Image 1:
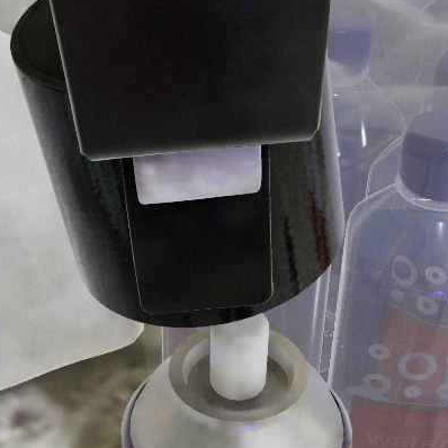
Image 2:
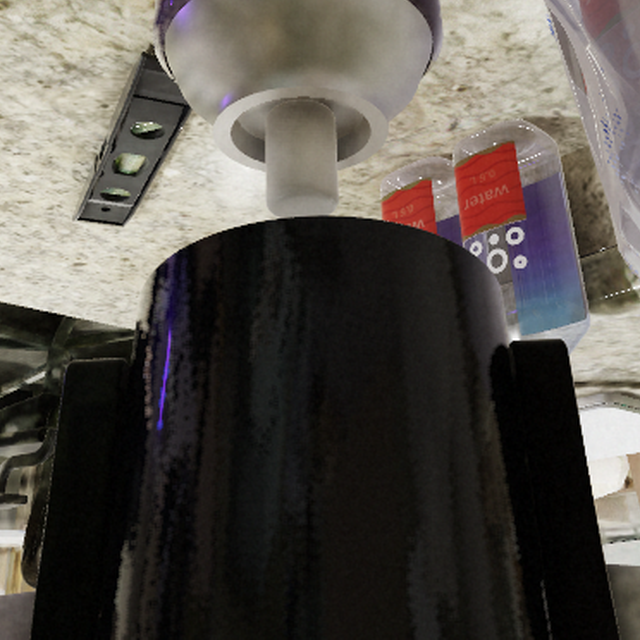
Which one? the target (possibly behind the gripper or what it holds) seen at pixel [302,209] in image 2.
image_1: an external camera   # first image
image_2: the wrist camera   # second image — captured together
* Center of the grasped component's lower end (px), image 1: (208, 234)
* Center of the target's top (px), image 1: (239, 321)
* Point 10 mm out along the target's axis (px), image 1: (241, 283)
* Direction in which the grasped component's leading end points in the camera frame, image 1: [0.19, 0.74, 0.65]
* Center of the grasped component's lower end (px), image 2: (321, 316)
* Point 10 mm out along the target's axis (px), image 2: (303, 267)
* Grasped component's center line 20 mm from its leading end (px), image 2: (323, 455)
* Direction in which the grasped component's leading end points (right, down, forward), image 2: [-0.02, -0.78, 0.63]
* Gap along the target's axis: 20.2 mm
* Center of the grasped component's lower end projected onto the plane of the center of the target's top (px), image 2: (318, 191)
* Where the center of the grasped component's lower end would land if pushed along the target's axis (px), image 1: (208, 313)

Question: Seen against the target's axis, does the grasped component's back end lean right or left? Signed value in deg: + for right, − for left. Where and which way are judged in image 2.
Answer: -1

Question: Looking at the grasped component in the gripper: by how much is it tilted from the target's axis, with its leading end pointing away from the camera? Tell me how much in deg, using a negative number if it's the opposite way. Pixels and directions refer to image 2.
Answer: 10

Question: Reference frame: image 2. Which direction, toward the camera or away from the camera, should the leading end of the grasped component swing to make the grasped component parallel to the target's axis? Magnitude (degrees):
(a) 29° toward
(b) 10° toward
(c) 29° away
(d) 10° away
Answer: b

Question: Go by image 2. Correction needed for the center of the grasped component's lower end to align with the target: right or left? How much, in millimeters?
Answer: 2.6 mm left

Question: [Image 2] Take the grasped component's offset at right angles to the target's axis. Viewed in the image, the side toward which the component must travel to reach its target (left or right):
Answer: Left

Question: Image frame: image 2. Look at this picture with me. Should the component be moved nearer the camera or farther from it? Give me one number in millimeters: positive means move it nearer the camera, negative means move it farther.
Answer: -6.4 mm

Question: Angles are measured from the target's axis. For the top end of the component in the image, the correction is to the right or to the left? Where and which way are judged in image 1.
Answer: right
